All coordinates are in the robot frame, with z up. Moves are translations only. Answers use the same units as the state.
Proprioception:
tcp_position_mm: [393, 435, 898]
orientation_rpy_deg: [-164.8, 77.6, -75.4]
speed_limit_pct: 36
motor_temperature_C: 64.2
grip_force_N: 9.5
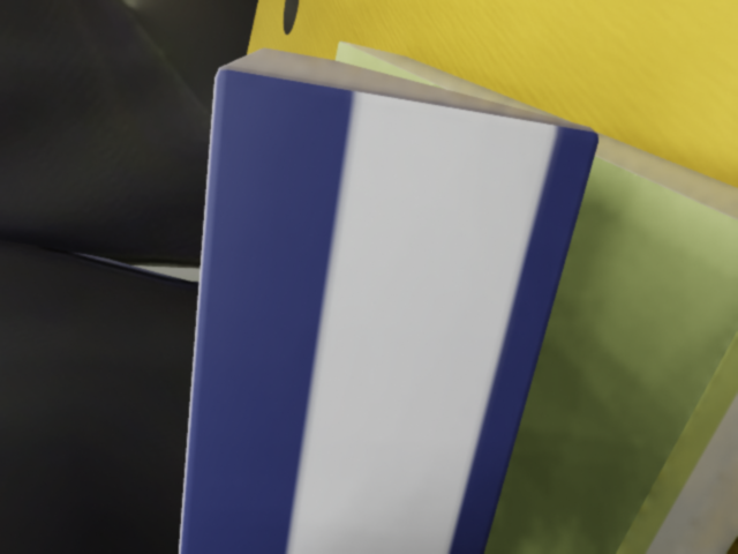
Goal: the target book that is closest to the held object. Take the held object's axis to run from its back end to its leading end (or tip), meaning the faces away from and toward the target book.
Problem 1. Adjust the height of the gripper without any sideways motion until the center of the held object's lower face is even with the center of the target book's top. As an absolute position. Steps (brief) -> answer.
Now at [393, 435, 898]
Move by [0, 0, -34]
x: 393 + 0 = 393
y: 435 + 0 = 435
z: 898 - 34 = 864
So: [393, 435, 864]
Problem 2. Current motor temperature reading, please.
64.2 C
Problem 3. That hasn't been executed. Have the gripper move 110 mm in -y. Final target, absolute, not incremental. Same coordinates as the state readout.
[393, 325, 898]
